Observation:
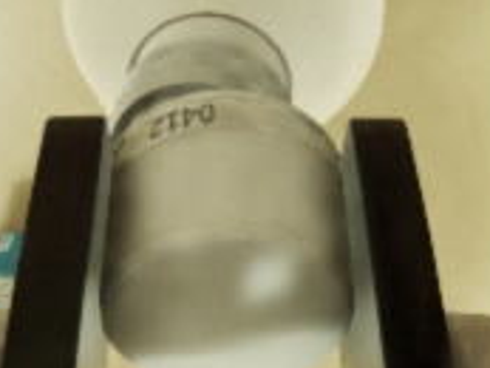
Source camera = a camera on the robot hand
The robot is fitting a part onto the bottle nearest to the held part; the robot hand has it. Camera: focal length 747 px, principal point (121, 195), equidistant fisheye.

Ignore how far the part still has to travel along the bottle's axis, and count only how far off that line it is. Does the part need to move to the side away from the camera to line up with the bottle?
No
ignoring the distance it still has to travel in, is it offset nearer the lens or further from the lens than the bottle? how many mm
further from the lens, 1.1 mm
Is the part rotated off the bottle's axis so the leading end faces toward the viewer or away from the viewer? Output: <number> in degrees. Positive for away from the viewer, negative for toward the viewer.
-5
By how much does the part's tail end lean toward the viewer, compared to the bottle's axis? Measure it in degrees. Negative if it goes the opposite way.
-5
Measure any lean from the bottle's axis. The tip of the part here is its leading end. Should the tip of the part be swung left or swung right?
It should be swung right.
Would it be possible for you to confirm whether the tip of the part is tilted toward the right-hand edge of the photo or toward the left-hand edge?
It is tilted toward the left-hand edge.
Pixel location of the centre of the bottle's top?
(197, 162)
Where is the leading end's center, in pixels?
(224, 187)
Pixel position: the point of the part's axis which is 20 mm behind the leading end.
(226, 302)
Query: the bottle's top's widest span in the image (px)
180 px
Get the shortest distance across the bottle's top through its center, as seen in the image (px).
148 px
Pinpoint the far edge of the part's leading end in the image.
(211, 267)
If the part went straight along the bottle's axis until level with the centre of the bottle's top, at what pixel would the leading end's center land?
(226, 172)
